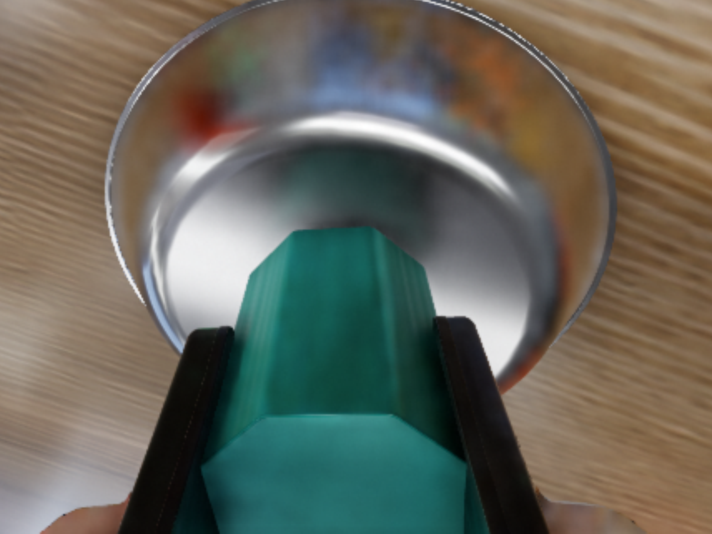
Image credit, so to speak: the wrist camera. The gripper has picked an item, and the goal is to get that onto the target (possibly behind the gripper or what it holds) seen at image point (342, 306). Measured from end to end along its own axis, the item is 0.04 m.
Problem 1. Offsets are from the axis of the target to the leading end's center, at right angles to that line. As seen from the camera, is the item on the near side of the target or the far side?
near
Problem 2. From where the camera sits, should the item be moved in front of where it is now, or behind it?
behind
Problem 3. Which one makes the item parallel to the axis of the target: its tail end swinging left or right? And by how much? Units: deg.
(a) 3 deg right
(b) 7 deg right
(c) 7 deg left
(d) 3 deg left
d
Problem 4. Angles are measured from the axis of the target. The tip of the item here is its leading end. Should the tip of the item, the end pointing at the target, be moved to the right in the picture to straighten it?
Yes
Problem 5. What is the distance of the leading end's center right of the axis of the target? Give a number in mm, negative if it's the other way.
-1.0
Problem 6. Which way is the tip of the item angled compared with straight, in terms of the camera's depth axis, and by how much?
Away from the camera, 2°
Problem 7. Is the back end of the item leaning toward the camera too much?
Yes
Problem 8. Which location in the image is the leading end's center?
(338, 299)
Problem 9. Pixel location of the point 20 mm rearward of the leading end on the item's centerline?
(337, 379)
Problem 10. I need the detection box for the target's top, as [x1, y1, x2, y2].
[148, 124, 554, 437]
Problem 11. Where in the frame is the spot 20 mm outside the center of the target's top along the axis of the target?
(337, 385)
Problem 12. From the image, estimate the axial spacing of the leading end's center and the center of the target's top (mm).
3.0 mm
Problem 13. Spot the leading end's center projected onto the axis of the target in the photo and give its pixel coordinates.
(341, 317)
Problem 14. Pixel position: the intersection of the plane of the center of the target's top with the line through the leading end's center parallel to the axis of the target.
(338, 289)
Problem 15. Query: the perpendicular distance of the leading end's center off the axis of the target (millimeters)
5.1 mm
